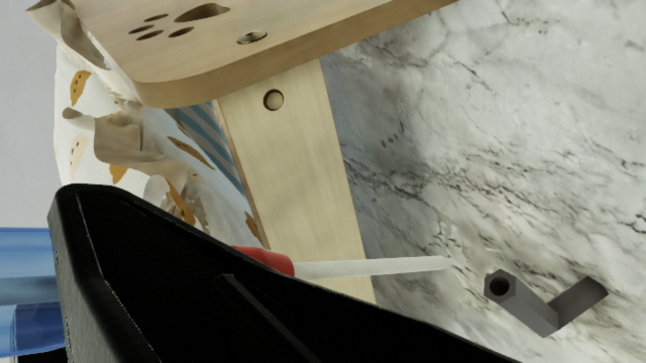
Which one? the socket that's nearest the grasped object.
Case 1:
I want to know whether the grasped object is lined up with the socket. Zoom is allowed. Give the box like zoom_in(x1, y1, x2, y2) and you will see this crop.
zoom_in(400, 200, 560, 360)
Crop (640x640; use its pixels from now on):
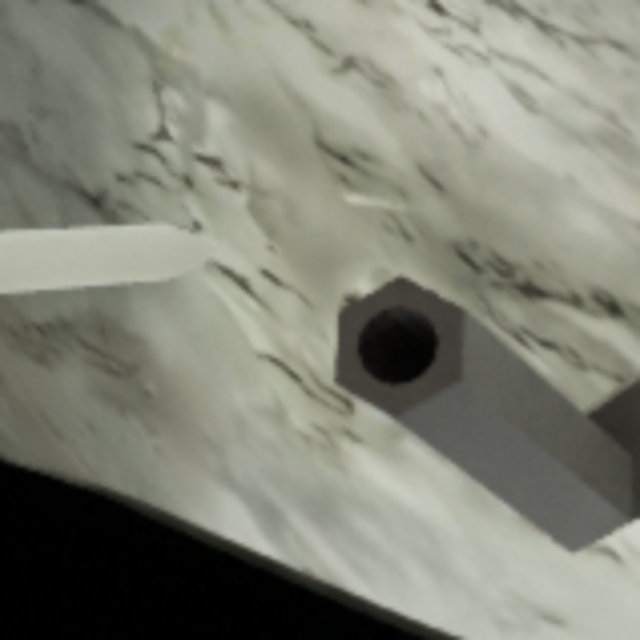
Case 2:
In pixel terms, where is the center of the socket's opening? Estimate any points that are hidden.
(397, 345)
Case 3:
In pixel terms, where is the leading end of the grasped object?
(212, 248)
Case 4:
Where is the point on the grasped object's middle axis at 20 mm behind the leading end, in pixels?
(87, 256)
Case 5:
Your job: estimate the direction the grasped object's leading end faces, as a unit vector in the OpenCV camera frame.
[0.70, 0.07, 0.72]
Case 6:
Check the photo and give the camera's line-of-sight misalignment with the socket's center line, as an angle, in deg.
29.0°
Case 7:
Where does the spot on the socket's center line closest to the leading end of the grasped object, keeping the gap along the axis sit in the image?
(244, 221)
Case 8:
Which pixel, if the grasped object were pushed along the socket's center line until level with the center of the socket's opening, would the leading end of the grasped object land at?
(368, 369)
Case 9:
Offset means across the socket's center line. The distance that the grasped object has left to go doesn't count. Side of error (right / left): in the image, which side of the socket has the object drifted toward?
Left
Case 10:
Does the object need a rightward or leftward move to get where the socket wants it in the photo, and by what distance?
Rightward, 3 mm
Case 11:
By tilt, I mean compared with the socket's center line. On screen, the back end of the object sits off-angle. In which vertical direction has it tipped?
Down
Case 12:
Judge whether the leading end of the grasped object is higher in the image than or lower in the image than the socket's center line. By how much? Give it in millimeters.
lower, 2 mm
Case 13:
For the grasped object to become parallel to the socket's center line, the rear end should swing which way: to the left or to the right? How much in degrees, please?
right, 9.4°
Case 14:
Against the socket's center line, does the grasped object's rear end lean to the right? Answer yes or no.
no
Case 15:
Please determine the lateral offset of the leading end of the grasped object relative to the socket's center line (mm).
4 mm
